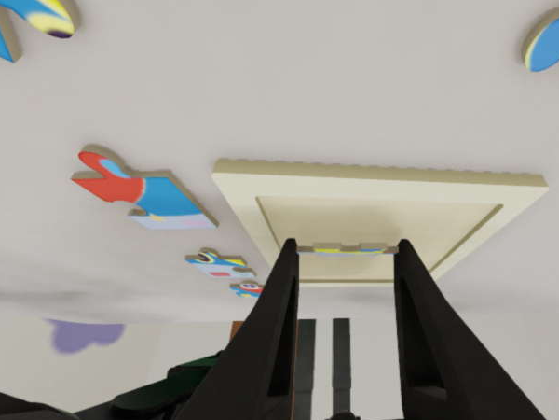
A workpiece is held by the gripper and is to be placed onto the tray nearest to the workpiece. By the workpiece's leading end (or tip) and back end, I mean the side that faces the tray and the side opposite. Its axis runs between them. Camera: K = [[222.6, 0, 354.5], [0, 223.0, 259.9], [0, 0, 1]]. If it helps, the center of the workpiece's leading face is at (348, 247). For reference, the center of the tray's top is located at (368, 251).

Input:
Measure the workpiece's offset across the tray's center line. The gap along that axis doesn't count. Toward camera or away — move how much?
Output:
15.3 mm away from the camera.
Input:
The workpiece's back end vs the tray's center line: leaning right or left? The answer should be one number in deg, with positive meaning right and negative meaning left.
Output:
-2
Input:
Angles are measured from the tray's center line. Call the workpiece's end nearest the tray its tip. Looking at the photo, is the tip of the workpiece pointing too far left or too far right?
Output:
It's pointing too far right.
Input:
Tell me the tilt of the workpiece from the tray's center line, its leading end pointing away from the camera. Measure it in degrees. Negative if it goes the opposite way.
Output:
-20
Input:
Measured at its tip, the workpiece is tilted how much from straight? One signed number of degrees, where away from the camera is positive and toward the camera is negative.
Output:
-20°
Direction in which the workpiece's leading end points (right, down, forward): [-0.01, -1.00, 0.08]
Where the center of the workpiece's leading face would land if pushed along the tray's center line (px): (347, 237)
